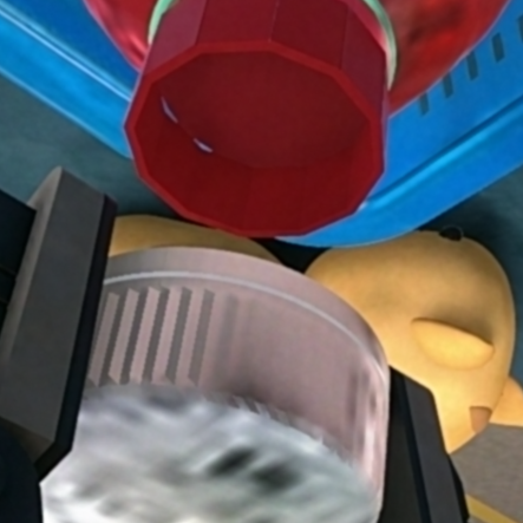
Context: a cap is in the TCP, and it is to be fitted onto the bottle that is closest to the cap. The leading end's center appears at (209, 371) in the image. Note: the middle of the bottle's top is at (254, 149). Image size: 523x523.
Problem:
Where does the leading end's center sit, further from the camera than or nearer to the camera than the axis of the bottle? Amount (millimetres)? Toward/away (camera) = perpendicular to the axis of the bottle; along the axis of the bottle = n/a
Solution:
3.3 mm further

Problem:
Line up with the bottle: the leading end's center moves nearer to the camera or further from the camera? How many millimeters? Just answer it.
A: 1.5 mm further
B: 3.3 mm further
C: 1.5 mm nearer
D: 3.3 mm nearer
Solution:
D

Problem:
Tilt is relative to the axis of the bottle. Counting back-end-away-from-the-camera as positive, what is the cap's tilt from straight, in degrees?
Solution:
-2 degrees

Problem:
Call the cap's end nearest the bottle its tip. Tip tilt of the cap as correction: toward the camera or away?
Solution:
As correction, the tip should be tilted 2° toward the camera.

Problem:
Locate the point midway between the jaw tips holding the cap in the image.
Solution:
(206, 364)

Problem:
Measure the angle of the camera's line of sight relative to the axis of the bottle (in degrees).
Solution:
43

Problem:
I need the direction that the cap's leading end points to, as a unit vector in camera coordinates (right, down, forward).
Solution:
[0.11, -0.77, 0.63]

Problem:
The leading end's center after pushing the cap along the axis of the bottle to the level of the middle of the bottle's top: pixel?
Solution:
(248, 167)

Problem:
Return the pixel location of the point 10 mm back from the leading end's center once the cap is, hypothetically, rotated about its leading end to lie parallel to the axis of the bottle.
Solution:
(194, 448)
